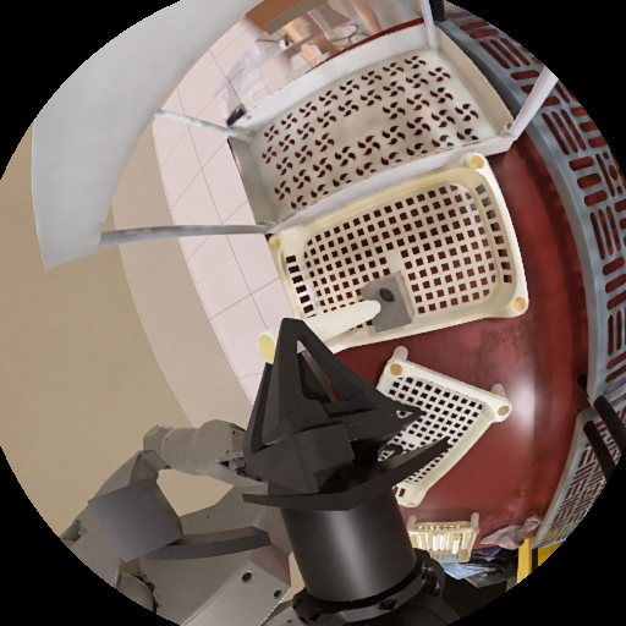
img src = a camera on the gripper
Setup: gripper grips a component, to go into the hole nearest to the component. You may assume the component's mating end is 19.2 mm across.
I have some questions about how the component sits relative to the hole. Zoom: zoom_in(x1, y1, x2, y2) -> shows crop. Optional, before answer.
zoom_in(310, 250, 440, 380)
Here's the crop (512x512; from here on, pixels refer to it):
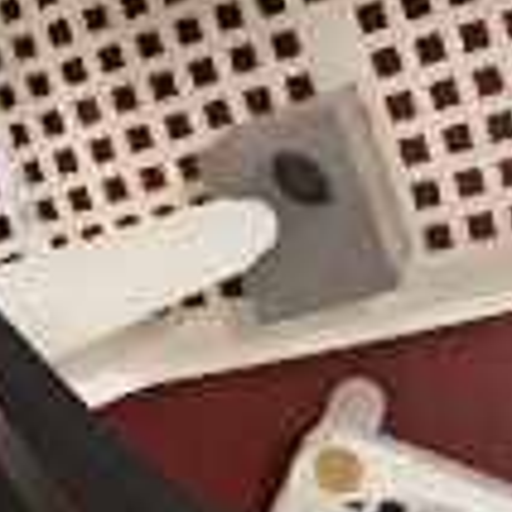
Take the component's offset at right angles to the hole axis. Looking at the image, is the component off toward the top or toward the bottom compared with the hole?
It's off toward the bottom of the image.
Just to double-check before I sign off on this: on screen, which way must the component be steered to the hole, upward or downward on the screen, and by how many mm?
Upward, 6 mm
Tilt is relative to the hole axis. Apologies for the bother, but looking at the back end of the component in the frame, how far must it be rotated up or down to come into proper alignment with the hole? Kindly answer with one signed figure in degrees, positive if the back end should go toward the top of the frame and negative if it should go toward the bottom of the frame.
-3.2°
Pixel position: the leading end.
(251, 226)
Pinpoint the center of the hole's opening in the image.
(287, 195)
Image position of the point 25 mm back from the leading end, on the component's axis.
(208, 243)
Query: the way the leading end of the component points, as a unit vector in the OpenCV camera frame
[0.64, -0.19, 0.74]
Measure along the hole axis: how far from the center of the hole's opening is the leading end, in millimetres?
Hard to tell from this far: probably 12 to 40 mm. A closer look would help.
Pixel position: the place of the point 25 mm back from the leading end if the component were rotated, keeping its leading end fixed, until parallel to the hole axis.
(228, 252)
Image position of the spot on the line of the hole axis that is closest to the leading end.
(276, 209)
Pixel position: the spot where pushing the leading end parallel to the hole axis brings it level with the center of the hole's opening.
(264, 211)
